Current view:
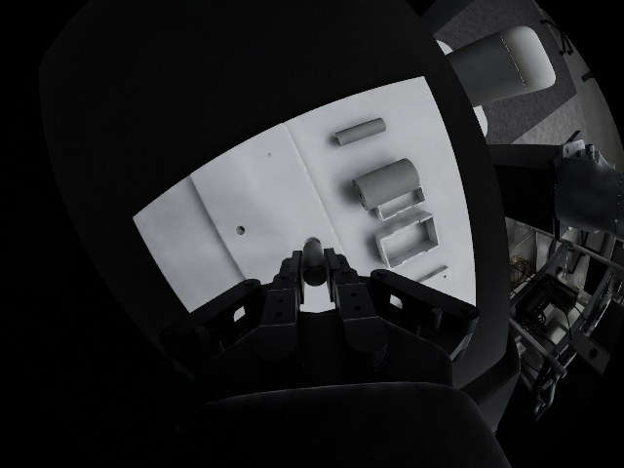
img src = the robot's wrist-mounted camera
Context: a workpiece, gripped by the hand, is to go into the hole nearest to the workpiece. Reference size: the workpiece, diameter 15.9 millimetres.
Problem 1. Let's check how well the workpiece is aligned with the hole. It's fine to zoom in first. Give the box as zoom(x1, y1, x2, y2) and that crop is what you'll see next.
zoom(250, 210, 350, 310)
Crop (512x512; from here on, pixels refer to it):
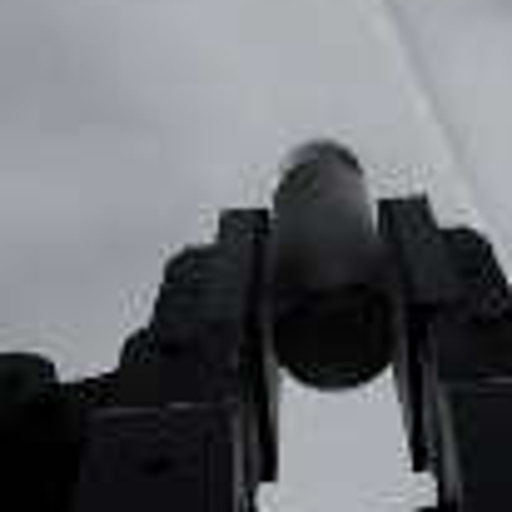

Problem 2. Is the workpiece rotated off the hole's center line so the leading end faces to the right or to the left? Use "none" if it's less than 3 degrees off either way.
none

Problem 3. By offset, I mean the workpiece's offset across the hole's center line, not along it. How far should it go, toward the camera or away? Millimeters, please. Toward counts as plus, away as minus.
-7.4 mm

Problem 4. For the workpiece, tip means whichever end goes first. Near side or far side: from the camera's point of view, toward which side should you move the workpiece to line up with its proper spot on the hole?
Far side

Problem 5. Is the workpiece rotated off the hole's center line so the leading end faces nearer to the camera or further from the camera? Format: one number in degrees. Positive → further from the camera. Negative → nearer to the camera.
+1
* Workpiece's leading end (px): (320, 203)
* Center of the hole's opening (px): (319, 182)
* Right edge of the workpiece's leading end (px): (368, 198)
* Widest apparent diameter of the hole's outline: 87 px
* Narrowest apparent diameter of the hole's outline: 81 px
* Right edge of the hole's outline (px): (363, 177)
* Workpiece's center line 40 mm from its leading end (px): (332, 307)
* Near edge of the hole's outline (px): (315, 141)
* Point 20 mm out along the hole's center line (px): (323, 221)

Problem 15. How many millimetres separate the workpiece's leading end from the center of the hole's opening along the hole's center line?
Can't tell exactly at this size: about 14 to 37 mm. A closer look would settle it.
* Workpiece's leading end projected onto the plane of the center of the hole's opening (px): (314, 146)
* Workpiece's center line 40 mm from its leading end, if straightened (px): (332, 310)
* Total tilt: 1 degree
